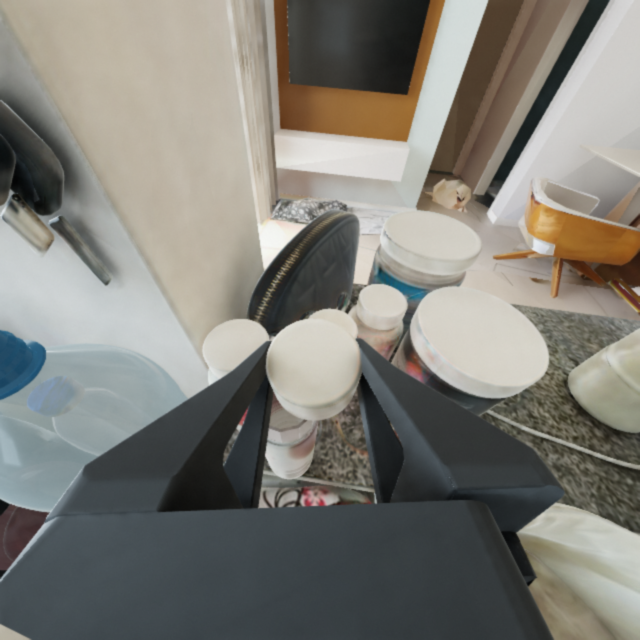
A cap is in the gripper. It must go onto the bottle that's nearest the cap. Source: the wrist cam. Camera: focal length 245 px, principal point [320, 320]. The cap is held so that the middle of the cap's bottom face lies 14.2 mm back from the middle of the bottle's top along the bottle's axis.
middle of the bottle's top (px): [284, 396]
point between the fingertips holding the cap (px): [314, 349]
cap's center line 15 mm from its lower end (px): [314, 364]
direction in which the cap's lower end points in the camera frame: [0.00, 0.56, 0.83]
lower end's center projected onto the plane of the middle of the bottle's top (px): [313, 390]
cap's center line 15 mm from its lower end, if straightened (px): [316, 360]
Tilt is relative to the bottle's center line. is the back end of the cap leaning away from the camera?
no
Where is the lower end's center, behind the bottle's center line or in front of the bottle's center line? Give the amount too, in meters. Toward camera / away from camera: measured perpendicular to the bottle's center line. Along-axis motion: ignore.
behind, 0.0028 m
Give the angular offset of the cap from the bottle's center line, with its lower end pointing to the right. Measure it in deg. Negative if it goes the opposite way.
3
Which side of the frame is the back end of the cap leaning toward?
Left
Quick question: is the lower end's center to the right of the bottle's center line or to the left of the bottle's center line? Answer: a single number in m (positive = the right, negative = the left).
0.0151
